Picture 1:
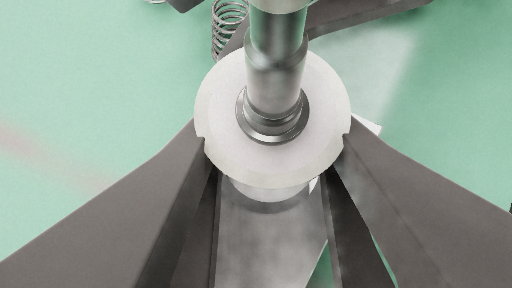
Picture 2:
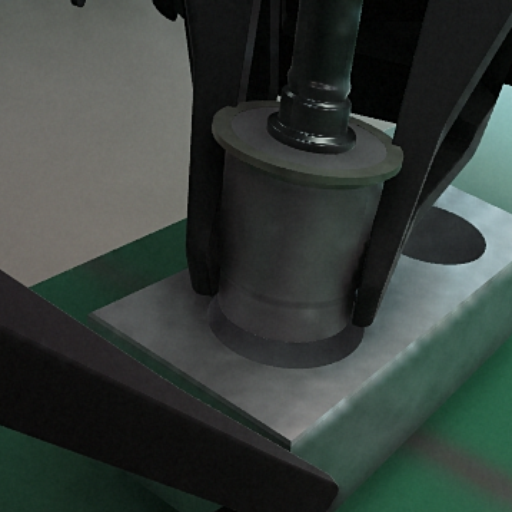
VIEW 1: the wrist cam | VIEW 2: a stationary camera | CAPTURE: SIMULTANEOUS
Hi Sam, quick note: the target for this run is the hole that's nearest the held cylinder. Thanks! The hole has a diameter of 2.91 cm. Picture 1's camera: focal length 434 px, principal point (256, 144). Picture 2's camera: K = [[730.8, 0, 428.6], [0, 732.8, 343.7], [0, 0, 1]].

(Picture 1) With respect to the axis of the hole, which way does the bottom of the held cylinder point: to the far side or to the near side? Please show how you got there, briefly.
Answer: If it were straight, the held cylinder would be seen about 18° from end-on
It's seen about 16° from end-on
Its upper end leans 18 - 16 = 2° to the near side, so its bottom points to the far side
Answer: far side
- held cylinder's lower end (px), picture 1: (269, 157)
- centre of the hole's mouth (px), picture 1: (266, 160)
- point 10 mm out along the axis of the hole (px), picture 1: (267, 148)
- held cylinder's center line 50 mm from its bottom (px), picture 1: (274, 69)
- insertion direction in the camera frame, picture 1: [0.01, 0.34, 0.94]
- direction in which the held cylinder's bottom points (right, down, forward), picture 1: [0.01, 0.30, 0.95]
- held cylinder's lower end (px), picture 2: (285, 304)
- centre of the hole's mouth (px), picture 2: (287, 318)
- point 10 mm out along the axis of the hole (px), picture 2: (294, 273)
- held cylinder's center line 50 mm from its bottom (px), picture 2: (328, 23)
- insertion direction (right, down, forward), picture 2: [-0.23, 0.78, 0.59]
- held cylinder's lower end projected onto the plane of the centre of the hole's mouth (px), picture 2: (283, 317)
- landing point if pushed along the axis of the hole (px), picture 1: (269, 160)
